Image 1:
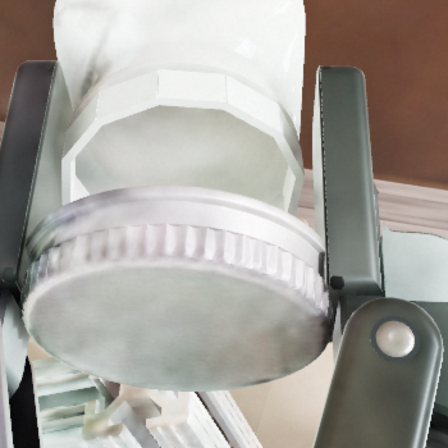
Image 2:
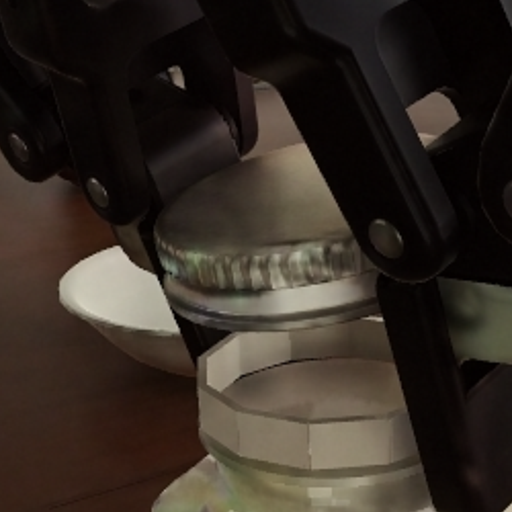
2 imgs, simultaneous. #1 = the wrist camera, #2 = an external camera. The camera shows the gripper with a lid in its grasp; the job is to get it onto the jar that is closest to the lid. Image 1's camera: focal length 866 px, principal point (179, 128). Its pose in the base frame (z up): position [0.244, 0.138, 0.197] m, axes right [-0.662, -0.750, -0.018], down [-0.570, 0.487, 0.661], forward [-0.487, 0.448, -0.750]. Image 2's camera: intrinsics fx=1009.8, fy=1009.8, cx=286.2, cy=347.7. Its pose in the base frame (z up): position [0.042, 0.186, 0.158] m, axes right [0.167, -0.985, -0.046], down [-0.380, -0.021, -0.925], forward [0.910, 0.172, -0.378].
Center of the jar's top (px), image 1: (181, 191)
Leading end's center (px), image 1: (178, 269)
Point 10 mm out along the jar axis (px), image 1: (180, 239)
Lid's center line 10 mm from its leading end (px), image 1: (175, 334)
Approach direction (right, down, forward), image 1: [0.02, -0.66, 0.75]
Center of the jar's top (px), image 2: (331, 361)
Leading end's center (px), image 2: (326, 255)
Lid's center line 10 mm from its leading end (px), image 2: (312, 185)
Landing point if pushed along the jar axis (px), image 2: (330, 361)
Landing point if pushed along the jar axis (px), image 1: (180, 192)
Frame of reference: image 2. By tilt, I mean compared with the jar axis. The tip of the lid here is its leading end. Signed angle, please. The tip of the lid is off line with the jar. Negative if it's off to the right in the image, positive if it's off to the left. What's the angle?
-9°
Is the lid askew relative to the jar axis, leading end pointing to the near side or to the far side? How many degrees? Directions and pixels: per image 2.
6° to the far side
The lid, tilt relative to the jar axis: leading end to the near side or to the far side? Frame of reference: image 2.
Far side
